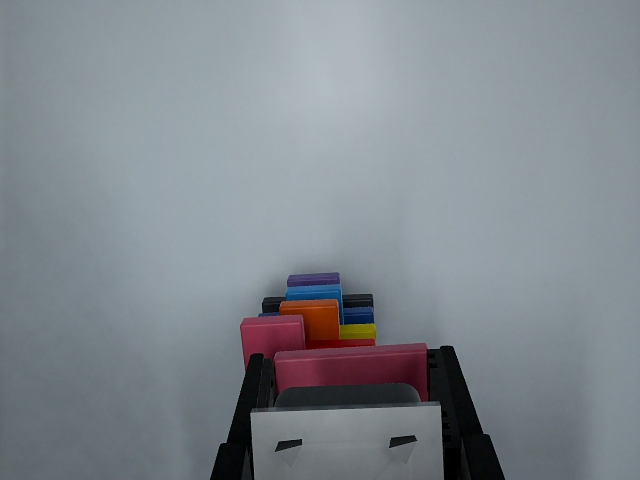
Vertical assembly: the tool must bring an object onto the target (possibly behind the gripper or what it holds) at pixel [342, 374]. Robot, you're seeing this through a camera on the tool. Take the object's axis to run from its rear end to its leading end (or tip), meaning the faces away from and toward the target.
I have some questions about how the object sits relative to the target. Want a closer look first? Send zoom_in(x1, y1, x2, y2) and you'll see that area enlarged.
zoom_in(260, 250, 470, 460)
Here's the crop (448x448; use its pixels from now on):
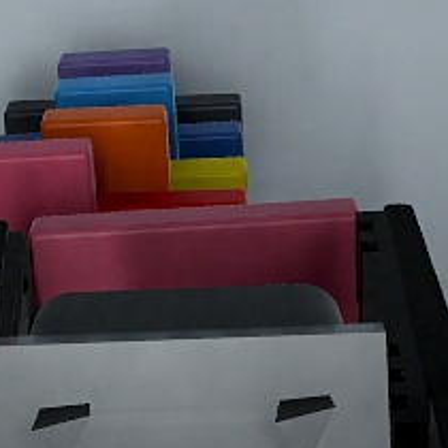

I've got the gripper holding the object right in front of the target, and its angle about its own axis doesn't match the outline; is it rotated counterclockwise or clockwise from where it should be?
It's rotated 1.6° counterclockwise from where it should be.

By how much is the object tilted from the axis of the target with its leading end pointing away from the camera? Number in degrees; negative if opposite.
3.7

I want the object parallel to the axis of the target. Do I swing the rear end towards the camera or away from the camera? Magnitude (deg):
3.7° away

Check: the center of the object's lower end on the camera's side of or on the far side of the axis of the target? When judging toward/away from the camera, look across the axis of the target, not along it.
Camera's side

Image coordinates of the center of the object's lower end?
(198, 274)

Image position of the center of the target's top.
(176, 265)

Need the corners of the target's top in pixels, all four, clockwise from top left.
(97, 207), (249, 202), (253, 322), (105, 326)

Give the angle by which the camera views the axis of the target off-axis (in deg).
25.9

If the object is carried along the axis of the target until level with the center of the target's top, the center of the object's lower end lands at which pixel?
(199, 195)

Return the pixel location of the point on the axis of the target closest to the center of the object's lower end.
(172, 353)
